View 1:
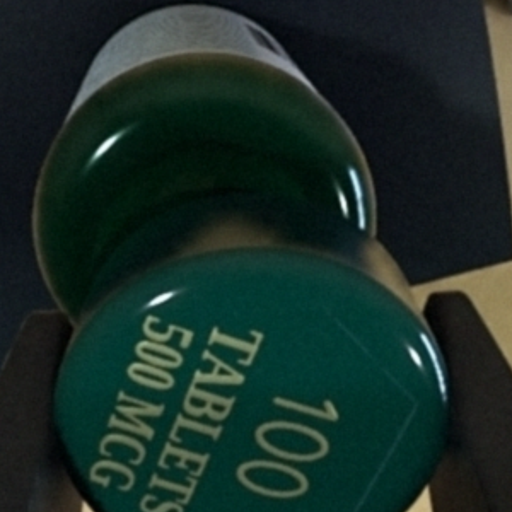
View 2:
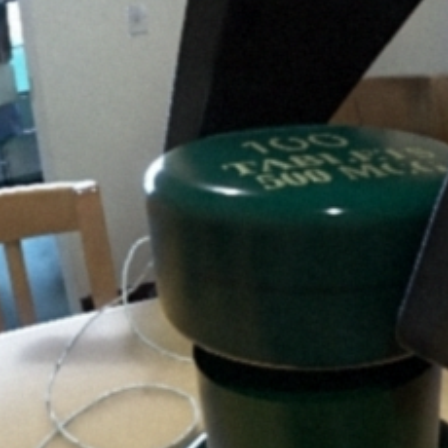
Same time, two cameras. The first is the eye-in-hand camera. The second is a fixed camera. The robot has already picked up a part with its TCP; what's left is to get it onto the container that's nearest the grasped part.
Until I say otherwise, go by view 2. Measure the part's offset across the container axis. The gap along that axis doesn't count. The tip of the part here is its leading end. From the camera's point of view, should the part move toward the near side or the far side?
Toward the near side.
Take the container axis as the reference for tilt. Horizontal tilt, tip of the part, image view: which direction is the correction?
Right
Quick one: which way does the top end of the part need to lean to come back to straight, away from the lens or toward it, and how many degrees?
Away from the lens, 3°
